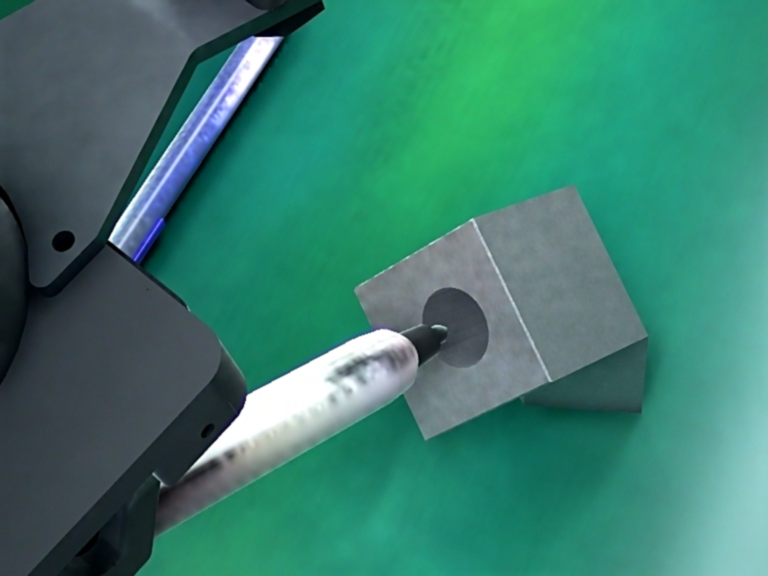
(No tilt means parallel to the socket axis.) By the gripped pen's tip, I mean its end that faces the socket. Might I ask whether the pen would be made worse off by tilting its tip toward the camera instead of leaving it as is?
Yes
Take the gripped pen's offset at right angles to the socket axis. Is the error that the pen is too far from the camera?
No
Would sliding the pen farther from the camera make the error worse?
No
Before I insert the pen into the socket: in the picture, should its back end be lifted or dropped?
Lifted
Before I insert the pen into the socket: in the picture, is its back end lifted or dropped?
Dropped
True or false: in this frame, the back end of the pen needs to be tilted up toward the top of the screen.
True
